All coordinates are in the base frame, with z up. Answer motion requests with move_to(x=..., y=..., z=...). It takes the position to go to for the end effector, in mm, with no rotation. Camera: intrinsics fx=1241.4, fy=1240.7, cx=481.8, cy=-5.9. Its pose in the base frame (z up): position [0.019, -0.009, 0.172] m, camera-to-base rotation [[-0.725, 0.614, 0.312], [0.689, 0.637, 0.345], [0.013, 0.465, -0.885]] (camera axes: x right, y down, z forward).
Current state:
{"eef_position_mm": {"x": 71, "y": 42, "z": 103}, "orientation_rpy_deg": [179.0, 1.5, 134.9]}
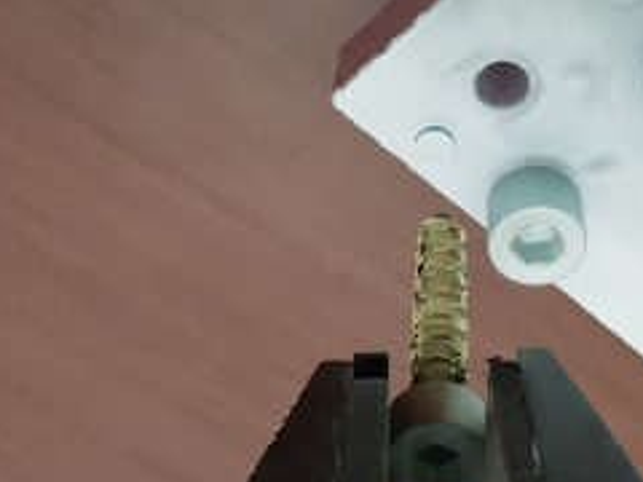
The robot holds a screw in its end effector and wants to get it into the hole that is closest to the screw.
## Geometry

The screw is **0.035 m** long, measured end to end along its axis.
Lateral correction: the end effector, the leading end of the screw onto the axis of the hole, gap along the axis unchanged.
move_to(x=67, y=48, z=103)
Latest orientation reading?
[179.0, 1.5, 134.9]
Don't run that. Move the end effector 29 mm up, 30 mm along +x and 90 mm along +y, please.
move_to(x=101, y=132, z=132)
